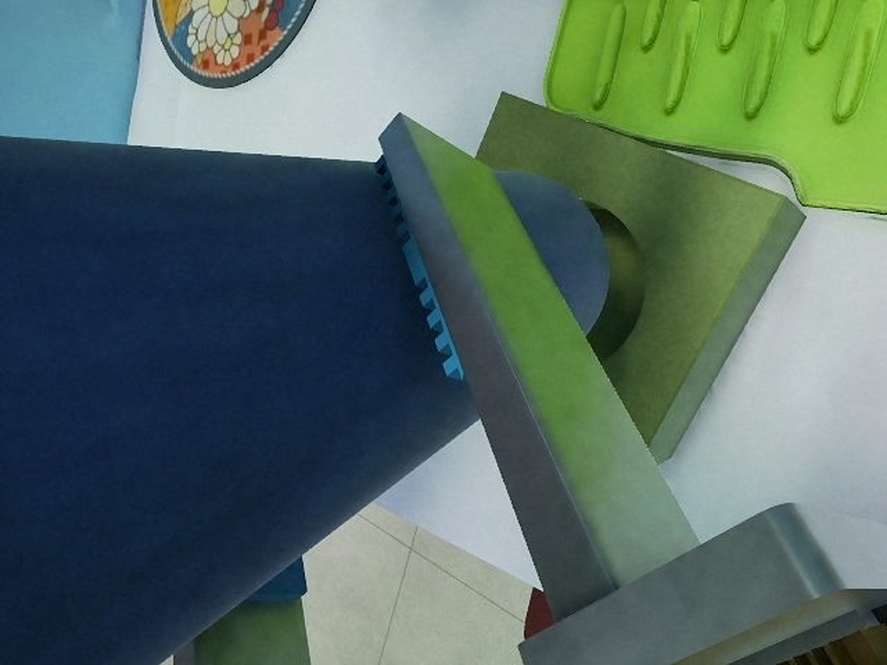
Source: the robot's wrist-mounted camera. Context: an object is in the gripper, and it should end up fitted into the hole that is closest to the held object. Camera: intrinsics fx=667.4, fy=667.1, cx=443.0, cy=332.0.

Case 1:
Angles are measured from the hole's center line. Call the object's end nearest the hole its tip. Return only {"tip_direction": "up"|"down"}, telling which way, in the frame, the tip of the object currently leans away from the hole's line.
{"tip_direction": "up"}

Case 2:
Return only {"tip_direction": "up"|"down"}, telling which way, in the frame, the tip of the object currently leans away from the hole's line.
{"tip_direction": "up"}

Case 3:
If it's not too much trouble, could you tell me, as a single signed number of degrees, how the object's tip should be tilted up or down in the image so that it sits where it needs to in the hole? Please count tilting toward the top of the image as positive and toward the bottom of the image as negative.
-8.5°

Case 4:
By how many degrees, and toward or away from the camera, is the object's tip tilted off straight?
9.2 degrees, away from the camera.

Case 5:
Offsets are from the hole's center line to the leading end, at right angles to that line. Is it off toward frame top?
Yes

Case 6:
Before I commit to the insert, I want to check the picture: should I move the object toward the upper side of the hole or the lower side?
Move it toward the lower side in the picture.

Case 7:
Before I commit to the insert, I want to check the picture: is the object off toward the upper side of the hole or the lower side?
It's off toward the upper side in the picture.
